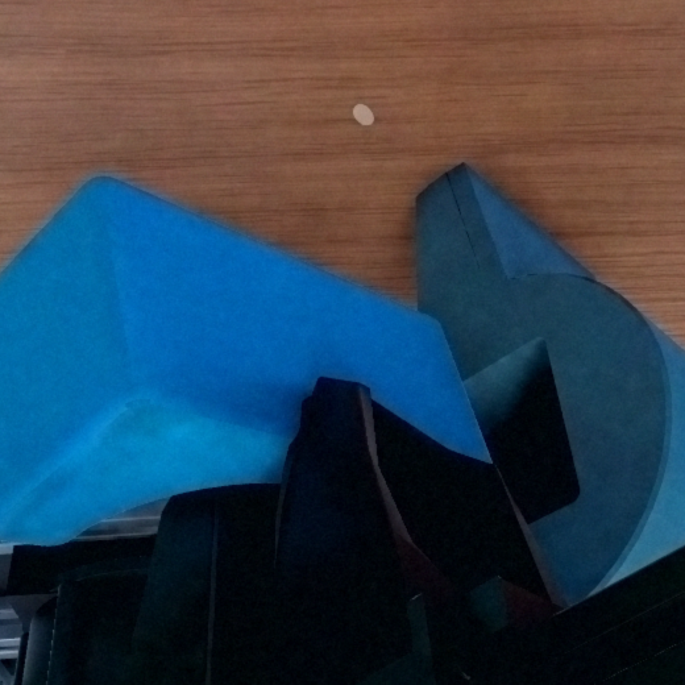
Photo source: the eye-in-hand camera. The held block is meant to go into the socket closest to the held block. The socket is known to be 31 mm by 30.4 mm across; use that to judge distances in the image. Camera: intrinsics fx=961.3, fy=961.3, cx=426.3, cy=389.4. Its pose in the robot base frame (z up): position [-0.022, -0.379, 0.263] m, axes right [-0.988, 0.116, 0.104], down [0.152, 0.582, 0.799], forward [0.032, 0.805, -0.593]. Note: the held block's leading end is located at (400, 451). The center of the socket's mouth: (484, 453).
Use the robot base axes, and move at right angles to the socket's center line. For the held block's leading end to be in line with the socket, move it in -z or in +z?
-z

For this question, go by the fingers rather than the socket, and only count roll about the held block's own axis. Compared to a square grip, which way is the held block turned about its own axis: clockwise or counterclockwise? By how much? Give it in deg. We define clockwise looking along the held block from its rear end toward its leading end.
0.4° clockwise

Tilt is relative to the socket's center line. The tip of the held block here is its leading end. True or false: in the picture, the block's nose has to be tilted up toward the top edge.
False

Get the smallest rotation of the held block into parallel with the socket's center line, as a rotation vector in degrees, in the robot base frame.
[9, 6, 1]

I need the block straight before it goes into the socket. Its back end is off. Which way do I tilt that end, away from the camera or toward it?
Away from the camera.

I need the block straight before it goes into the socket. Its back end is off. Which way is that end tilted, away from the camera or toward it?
Toward the camera.

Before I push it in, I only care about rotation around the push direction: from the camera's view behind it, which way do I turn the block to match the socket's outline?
Clockwise

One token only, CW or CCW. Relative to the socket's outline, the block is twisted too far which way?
CCW

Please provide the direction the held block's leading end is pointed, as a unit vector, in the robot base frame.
[-0.54, 0.82, -0.19]
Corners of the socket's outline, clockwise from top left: (404, 416), (543, 333), (582, 498), (423, 575)
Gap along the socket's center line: 16 mm
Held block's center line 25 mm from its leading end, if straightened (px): (273, 384)
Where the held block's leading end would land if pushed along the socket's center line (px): (466, 486)
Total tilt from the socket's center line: 11.1°
